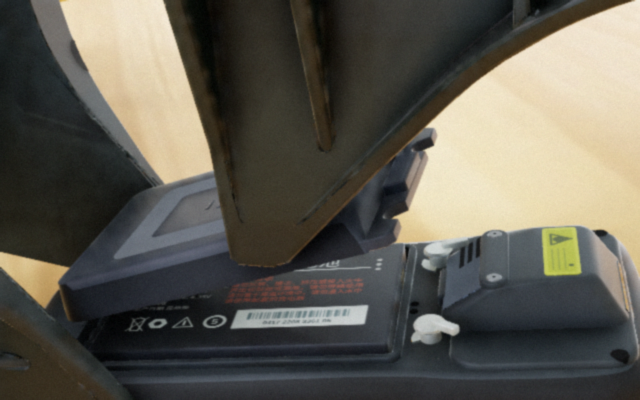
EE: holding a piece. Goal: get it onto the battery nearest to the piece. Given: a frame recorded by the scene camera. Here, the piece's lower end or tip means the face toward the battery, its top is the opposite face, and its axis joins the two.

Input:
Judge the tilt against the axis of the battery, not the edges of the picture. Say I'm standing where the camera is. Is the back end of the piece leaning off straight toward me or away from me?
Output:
Away
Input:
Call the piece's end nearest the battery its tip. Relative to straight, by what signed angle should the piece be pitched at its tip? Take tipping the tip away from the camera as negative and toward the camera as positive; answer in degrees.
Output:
-5°
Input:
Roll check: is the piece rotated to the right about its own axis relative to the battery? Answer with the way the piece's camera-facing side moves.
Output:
No
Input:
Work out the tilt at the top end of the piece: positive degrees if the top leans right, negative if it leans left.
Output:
-13°
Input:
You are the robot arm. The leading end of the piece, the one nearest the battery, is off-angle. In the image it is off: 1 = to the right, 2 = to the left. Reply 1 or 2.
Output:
1
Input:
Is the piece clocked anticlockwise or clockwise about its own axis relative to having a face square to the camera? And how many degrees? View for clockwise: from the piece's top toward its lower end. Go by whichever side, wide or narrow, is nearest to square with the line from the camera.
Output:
Clockwise, 28°
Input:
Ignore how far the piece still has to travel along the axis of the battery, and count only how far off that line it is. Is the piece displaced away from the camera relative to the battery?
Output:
No
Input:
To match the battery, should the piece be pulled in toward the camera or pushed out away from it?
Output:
Pushed out
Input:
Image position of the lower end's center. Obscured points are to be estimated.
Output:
(248, 229)
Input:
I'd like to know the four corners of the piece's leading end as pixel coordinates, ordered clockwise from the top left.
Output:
(140, 216), (439, 133), (395, 246), (43, 331)
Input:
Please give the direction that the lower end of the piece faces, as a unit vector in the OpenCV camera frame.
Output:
[0.37, 0.87, 0.34]
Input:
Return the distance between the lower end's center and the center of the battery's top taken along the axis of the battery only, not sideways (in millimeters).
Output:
18.4 mm
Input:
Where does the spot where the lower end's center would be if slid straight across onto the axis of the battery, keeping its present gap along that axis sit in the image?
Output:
(240, 227)
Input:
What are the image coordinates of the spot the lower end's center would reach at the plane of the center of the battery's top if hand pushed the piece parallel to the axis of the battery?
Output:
(260, 294)
